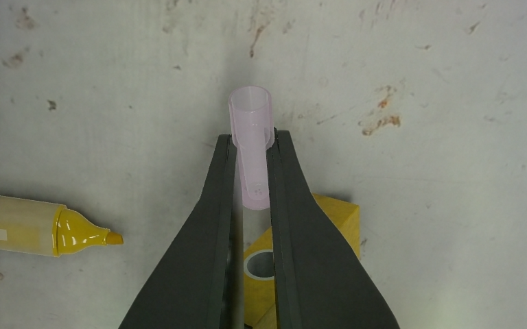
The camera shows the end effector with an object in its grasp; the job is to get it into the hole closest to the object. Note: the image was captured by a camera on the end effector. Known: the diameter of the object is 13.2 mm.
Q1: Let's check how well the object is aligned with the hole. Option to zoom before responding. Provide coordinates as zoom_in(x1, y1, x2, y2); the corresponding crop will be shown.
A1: zoom_in(110, 0, 430, 320)
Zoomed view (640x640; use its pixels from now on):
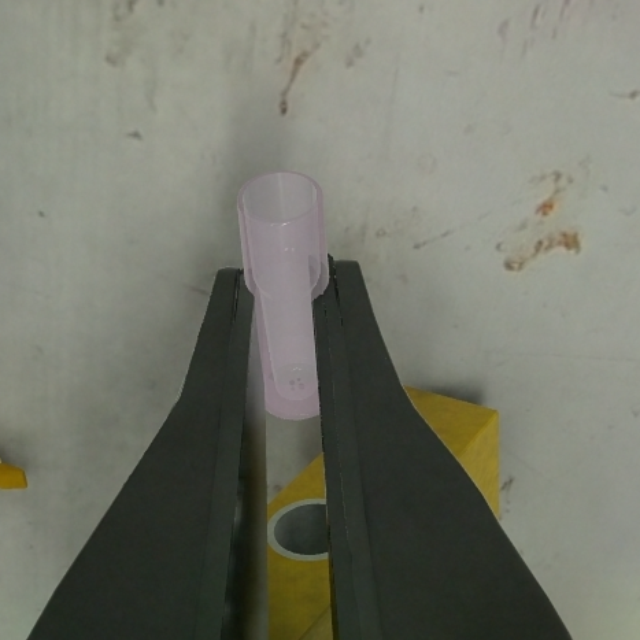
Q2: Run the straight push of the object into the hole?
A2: Not yet. Swing the object's back end 17° away from the camera, pivoting on its leading end. Then push it straight in.
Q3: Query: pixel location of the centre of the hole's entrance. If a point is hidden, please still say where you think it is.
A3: (313, 528)
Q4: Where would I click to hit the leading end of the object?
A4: (297, 389)
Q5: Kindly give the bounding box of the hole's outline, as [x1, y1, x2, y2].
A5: [273, 503, 352, 555]
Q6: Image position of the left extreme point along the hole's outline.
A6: (273, 533)
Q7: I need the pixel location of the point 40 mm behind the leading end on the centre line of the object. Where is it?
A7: (279, 195)
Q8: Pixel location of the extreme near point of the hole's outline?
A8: (315, 554)
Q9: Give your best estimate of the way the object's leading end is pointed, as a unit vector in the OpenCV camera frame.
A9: [0.05, 0.69, 0.72]
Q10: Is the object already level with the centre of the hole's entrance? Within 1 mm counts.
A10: No
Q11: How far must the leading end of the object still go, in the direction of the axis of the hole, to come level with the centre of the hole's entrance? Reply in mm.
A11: 29 mm
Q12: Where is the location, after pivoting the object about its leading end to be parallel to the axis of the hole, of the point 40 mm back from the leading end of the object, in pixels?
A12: (270, 154)
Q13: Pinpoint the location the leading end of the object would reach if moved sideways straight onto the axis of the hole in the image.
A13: (297, 389)
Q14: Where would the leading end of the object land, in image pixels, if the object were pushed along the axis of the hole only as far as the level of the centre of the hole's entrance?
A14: (312, 528)
